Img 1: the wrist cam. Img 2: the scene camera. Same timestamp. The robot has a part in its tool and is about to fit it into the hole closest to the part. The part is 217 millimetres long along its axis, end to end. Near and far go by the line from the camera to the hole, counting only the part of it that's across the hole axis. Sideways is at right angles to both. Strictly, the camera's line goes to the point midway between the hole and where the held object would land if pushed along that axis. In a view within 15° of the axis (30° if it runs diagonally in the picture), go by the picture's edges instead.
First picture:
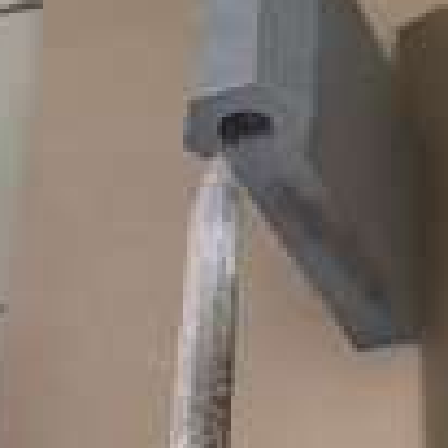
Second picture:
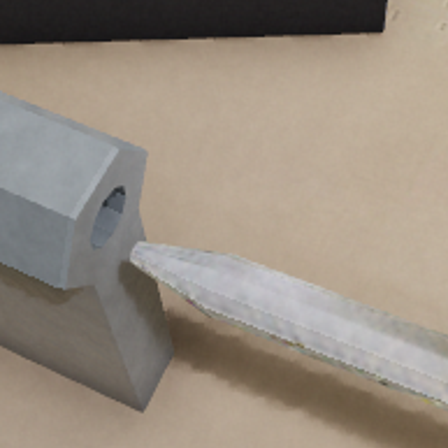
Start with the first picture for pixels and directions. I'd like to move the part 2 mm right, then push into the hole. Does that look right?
No. Swing the part's tail end 3° farther from the camera, pivoting on its leading end. Then make that move, and push it straight in.
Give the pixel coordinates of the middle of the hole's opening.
[246, 130]
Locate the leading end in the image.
[221, 161]
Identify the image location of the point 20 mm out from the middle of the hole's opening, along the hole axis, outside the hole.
[238, 277]
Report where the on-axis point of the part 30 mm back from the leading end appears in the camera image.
[205, 383]
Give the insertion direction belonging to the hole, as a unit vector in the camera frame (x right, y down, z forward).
[0.06, -0.80, 0.60]
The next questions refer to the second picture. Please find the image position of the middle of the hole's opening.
[108, 217]
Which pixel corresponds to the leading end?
[135, 252]
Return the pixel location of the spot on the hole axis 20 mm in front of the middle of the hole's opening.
[302, 299]
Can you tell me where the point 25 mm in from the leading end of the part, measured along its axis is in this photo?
[393, 350]
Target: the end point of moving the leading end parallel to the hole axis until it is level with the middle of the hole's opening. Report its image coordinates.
[94, 234]
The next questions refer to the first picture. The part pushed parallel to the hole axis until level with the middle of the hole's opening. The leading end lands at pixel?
[223, 130]
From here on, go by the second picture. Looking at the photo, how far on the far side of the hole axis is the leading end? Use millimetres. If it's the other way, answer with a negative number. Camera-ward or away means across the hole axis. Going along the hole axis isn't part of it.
-2
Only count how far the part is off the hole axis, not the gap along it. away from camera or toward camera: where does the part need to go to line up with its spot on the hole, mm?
away from camera, 2 mm
